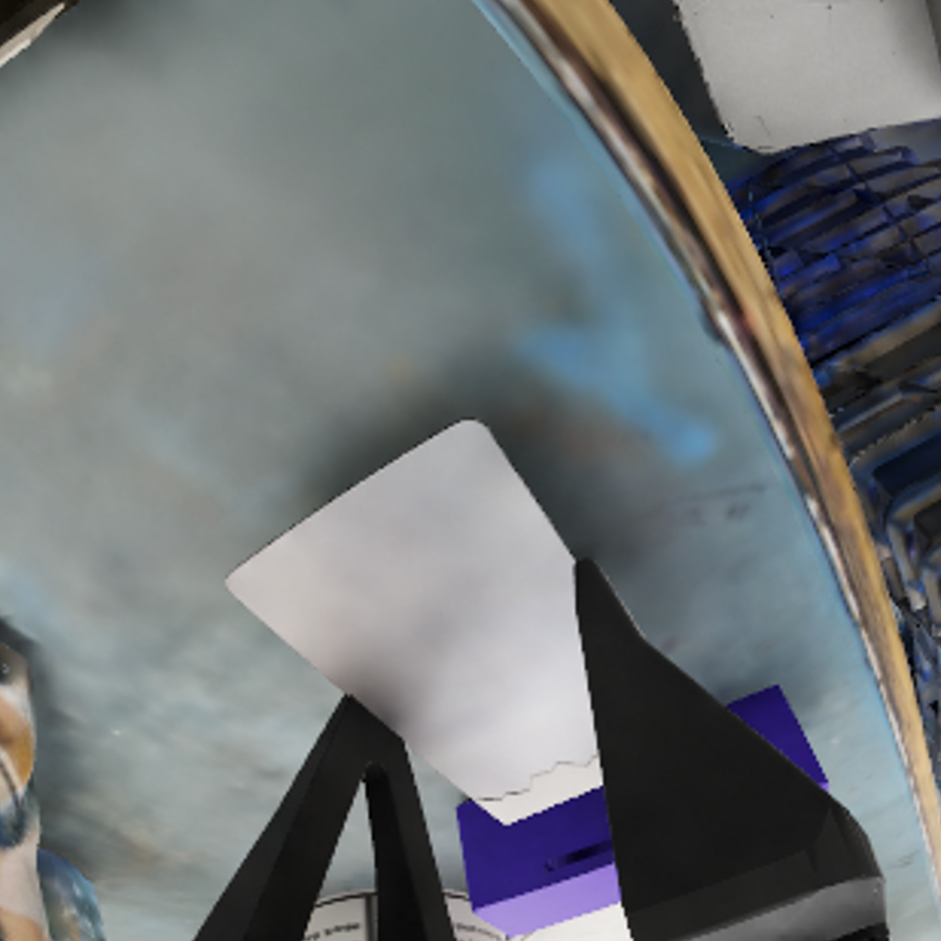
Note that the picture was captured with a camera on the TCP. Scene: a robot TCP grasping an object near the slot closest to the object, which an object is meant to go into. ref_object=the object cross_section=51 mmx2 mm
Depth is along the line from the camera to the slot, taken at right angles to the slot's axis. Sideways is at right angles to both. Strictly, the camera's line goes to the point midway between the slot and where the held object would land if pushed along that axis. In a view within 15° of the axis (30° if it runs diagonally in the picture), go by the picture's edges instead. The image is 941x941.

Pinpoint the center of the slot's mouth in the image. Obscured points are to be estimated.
(629, 837)
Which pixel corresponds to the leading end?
(593, 785)
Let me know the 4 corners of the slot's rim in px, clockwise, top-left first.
(542, 862), (714, 800), (718, 810), (545, 873)
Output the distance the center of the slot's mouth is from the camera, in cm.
19.3 cm
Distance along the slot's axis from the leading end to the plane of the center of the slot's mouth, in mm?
34.4 mm
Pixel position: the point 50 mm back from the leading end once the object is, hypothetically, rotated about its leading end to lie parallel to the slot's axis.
(516, 662)
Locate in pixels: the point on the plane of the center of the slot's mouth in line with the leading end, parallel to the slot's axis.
(627, 839)
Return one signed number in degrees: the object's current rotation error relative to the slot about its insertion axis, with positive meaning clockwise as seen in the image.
2
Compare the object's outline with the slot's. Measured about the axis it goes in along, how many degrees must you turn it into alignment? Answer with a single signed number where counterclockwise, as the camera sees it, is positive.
+2 degrees
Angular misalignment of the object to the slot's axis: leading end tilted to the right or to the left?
Right
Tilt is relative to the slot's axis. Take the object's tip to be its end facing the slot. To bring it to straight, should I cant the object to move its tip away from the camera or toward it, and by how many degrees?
Tip away from the camera, 5°
